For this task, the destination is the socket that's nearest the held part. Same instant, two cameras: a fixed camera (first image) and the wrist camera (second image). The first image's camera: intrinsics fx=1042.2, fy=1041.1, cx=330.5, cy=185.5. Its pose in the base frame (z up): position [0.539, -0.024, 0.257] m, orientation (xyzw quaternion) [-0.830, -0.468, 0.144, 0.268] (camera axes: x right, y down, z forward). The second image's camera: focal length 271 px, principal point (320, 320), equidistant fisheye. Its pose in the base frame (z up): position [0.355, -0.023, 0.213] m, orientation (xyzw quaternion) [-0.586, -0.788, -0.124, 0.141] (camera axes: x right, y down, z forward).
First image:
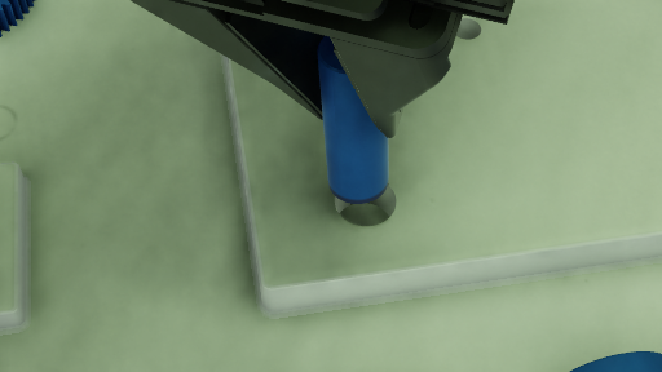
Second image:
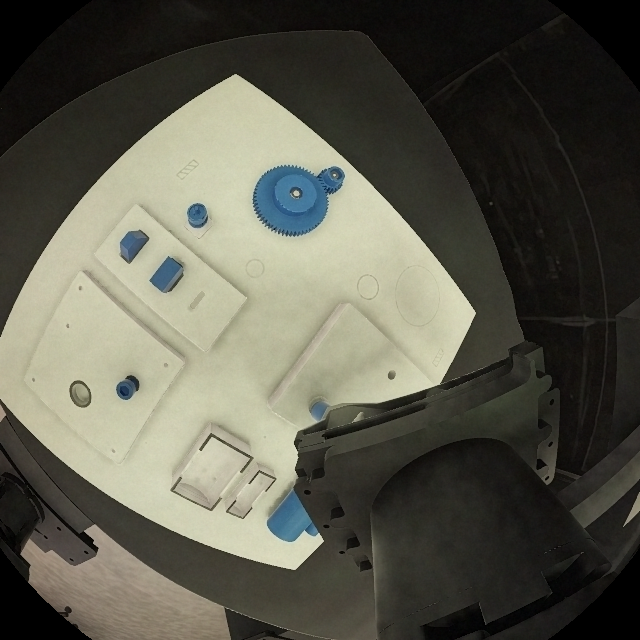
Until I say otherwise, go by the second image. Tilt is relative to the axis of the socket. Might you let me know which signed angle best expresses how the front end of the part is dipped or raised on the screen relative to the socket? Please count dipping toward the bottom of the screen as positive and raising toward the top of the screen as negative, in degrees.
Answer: +5°

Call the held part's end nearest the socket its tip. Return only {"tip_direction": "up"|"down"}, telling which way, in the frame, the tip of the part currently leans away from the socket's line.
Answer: {"tip_direction": "down"}

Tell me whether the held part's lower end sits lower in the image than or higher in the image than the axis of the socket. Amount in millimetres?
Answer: 0.5 mm higher

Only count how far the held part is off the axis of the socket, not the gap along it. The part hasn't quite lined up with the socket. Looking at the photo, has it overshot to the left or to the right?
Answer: It has overshot to the left.

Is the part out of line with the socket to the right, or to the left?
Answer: left
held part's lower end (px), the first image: (358, 181)
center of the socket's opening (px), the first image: (365, 200)
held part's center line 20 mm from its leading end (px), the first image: (355, 131)
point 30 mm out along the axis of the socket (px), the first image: (369, 132)
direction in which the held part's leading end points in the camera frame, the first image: [0.06, 0.62, 0.78]
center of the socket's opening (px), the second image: (318, 406)
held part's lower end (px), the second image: (320, 410)
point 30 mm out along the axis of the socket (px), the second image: (334, 419)
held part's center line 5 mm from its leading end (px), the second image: (323, 412)
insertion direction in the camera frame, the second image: [-0.37, -0.03, 0.93]
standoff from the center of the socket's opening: 11.5 mm
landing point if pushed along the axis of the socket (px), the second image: (315, 406)
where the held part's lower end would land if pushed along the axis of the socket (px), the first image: (357, 205)

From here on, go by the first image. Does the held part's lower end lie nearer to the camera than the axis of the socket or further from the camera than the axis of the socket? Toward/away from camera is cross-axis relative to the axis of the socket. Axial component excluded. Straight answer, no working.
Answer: nearer

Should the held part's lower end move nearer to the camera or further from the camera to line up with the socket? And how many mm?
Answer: 2.0 mm further
